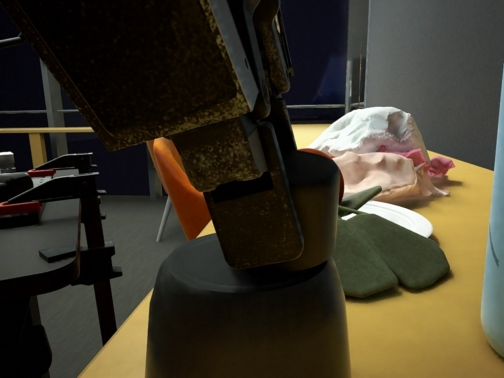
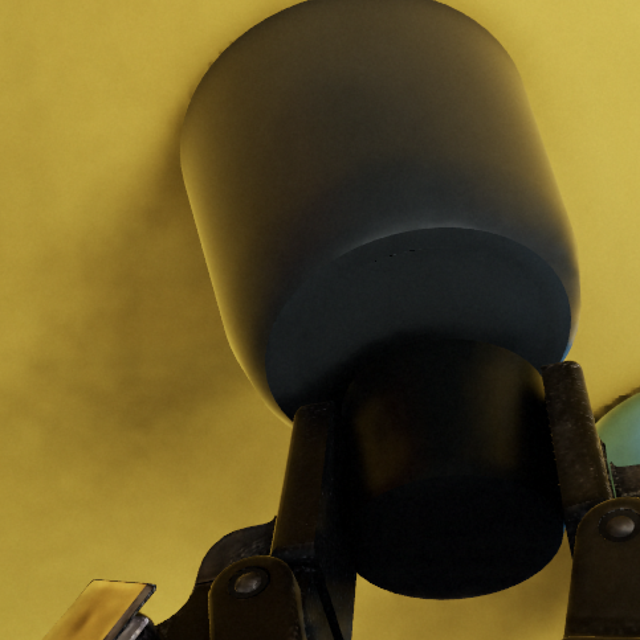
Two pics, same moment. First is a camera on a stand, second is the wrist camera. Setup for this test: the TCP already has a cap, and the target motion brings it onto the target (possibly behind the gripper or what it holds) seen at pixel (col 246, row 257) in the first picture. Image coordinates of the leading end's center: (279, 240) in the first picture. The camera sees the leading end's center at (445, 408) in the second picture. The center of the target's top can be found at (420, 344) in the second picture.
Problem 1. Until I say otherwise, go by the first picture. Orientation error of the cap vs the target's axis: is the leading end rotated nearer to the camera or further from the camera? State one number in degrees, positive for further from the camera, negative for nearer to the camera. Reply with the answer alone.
+9

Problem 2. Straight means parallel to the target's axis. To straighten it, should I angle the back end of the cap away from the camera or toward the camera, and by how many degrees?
Away from the camera, 9 degrees

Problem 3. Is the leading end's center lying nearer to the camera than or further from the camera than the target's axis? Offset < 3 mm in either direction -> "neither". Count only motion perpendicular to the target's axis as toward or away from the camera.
neither

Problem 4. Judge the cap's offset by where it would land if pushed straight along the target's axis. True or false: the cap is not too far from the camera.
True

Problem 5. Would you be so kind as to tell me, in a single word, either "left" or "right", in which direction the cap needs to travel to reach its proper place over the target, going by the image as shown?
left

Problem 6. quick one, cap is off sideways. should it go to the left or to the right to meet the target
to the left
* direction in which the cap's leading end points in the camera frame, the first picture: [0.00, 0.93, 0.36]
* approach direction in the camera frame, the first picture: [0.02, 0.98, 0.21]
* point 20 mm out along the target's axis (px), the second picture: (443, 427)
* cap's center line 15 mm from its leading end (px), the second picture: (451, 479)
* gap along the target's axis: 6.3 mm
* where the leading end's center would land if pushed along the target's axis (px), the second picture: (438, 384)
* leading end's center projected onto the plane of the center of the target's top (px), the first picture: (279, 257)
